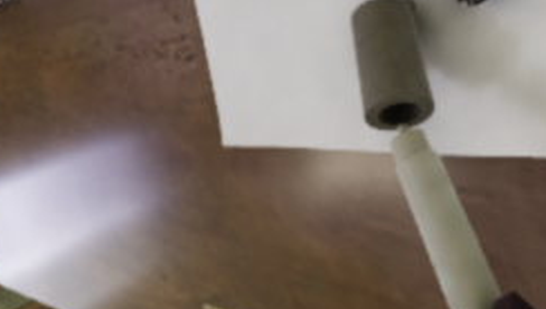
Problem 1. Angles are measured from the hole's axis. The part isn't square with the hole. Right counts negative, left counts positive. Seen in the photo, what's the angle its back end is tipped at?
-11°
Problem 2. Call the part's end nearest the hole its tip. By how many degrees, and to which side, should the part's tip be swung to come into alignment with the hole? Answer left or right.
11 degrees, right
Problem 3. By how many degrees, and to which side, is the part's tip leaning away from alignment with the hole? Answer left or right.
11 degrees, left
